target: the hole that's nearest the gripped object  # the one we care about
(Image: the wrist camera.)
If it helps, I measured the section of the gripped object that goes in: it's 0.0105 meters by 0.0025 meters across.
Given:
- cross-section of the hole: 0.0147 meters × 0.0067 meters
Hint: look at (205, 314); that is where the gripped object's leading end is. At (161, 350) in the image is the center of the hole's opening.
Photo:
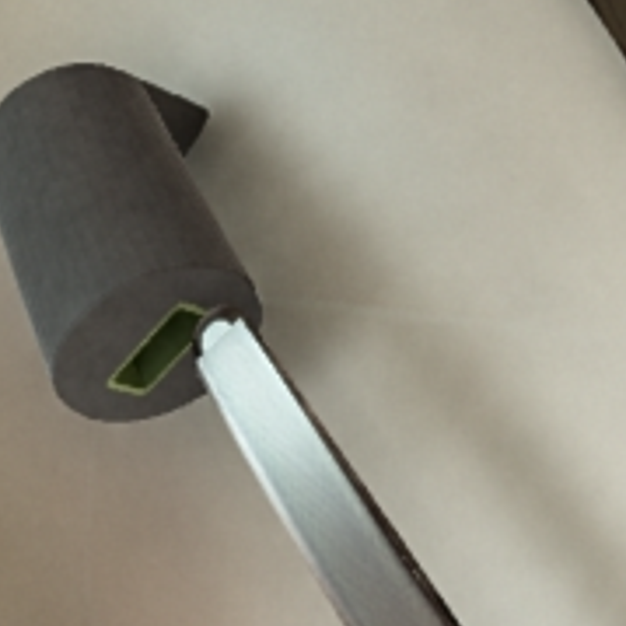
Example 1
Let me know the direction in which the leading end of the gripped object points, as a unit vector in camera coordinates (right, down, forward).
[-0.57, -0.76, 0.32]
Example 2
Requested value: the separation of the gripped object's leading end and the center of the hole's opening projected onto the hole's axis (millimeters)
1.3 mm
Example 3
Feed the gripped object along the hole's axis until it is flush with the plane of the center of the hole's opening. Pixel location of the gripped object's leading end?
(201, 306)
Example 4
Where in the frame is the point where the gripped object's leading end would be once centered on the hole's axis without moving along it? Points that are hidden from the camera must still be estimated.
(164, 358)
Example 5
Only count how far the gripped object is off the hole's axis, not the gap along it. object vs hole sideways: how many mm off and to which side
7.2 mm, right
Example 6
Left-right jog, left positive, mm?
7.2 mm
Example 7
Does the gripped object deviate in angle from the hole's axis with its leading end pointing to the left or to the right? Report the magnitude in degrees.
Left, 4 degrees
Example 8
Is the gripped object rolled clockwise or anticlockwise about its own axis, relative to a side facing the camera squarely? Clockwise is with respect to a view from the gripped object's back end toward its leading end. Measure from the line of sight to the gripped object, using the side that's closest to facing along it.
Anticlockwise
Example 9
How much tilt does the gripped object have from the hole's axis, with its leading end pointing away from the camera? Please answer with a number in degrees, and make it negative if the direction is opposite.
-8
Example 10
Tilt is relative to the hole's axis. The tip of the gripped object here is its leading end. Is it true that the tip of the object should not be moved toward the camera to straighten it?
Yes
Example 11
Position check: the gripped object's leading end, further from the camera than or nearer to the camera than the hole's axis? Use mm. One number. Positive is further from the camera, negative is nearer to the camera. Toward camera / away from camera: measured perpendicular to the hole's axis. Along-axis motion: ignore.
-4.5
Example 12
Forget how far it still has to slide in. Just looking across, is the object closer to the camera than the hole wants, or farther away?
closer
